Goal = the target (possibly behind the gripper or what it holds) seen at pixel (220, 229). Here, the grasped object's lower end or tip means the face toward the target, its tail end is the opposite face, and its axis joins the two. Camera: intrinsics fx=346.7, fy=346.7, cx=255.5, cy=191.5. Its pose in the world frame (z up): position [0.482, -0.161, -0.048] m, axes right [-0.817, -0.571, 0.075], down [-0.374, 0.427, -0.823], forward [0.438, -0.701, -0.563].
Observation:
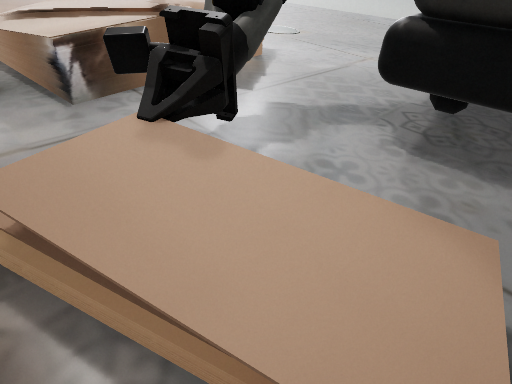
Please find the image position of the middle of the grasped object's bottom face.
(233, 216)

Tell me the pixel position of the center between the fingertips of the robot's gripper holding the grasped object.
(144, 123)

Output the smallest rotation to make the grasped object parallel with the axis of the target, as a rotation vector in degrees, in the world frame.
[0, 2, 0]

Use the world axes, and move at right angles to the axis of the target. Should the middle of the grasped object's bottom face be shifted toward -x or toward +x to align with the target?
+x

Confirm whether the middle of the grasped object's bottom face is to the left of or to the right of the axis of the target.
Right

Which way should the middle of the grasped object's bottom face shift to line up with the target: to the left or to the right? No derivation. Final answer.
Left

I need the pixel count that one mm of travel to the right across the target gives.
1.6

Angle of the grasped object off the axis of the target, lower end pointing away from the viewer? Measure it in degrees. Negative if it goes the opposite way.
1

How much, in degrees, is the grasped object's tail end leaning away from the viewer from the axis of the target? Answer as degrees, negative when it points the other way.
-1

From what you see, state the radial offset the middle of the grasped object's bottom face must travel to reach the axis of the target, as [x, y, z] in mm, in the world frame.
[15.5, -8.3, 0.0]

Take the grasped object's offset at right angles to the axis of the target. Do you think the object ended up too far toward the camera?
Yes

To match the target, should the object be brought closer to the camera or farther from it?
Farther

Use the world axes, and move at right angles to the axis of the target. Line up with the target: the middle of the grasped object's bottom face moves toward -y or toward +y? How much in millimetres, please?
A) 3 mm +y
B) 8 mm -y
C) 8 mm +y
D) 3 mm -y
B

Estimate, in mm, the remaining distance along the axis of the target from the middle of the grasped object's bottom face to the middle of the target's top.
23 mm

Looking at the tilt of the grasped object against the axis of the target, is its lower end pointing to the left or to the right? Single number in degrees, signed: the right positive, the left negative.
-1

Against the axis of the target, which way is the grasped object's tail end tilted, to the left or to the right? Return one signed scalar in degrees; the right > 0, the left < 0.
1

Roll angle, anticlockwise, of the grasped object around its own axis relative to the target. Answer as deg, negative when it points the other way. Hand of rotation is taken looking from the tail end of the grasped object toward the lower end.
-2

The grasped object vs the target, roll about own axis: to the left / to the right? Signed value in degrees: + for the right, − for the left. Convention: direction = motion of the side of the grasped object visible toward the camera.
-2

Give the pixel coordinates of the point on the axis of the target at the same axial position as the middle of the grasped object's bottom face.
(221, 198)

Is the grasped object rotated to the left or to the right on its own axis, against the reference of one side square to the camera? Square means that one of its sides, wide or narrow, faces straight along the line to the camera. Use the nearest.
Left
